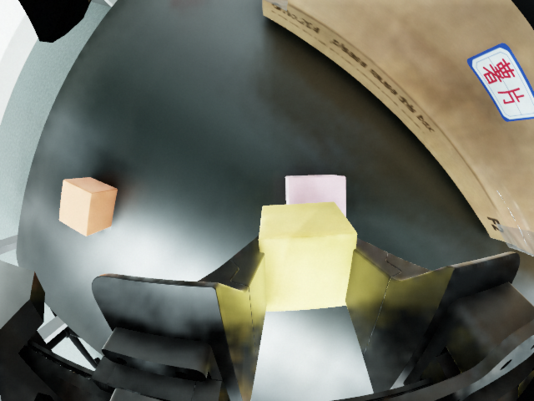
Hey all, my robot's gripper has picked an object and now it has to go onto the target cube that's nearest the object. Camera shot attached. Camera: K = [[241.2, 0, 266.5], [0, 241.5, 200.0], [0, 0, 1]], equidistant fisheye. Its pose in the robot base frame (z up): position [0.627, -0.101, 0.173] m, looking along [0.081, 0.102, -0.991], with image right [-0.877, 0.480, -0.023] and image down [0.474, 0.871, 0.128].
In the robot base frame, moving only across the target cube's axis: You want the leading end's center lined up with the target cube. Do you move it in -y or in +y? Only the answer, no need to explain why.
-y
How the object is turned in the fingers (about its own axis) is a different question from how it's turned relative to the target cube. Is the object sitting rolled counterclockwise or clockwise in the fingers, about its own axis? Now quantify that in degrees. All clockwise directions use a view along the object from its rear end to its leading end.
Counterclockwise, 2 degrees
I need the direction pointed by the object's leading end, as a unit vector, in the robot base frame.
[-0.09, -0.16, -0.98]
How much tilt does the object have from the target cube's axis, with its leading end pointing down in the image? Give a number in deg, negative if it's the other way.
-11
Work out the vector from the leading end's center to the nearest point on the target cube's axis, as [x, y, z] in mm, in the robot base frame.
[-17.2, -3.6, 0.0]
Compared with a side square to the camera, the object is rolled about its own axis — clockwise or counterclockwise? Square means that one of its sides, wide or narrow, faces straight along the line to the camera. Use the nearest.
Clockwise
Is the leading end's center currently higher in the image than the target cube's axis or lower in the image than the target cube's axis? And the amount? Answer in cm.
Lower, 1.14 cm
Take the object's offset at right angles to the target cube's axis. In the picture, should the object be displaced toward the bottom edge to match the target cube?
No
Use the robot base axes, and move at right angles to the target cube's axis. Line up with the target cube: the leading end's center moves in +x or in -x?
-x
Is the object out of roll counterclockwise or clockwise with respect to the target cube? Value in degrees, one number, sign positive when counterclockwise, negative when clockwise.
+1
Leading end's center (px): (299, 235)
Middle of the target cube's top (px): (318, 206)
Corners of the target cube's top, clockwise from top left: (287, 177), (346, 175), (346, 233), (289, 236)
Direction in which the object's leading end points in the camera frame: [0.03, -0.31, 0.95]
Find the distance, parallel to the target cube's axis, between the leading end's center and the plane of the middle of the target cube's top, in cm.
Unclear when looking along the axis: roughly 1.70 to 3.20 cm. A look from the side would help.
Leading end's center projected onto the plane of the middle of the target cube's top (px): (295, 225)
